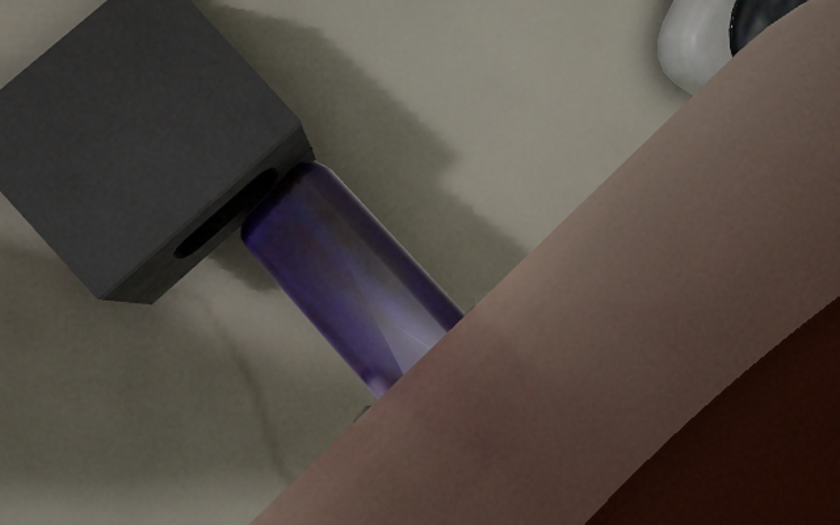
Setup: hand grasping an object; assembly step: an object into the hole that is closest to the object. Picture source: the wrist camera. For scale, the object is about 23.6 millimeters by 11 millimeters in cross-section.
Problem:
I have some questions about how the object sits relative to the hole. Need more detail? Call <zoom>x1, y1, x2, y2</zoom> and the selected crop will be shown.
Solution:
<zoom>120, 90, 510, 480</zoom>
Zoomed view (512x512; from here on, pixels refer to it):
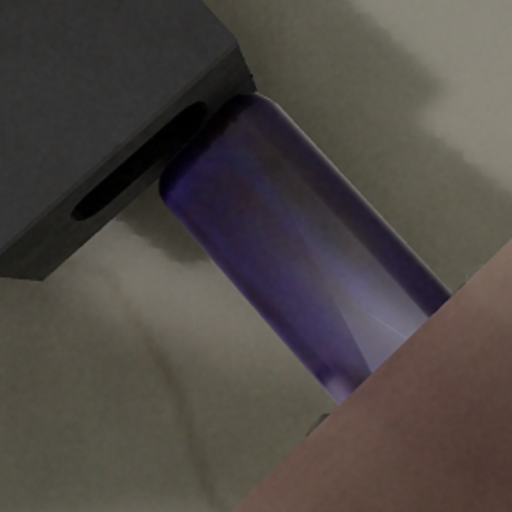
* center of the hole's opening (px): [140, 161]
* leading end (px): [203, 134]
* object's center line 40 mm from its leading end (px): [369, 320]
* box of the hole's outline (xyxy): [70, 101, 207, 221]
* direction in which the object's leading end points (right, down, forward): [-0.66, -0.71, 0.22]

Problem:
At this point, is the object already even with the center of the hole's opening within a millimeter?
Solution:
yes
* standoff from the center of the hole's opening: 0.8 mm
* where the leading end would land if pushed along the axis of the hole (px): [199, 130]

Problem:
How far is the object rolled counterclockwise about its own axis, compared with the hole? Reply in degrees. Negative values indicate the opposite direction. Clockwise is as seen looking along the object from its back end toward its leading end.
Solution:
+14

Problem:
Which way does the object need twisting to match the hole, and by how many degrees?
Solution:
Clockwise, 14°

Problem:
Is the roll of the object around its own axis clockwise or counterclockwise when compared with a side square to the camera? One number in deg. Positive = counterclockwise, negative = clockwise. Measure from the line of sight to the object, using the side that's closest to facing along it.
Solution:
+13

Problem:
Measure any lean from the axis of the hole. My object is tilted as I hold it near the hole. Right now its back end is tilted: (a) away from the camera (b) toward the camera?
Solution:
b

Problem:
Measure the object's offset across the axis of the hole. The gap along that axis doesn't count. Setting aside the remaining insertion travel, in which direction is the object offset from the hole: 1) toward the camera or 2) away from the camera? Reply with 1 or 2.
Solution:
2

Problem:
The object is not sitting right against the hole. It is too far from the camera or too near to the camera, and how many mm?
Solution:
Too far from the camera, by 10.1 mm.
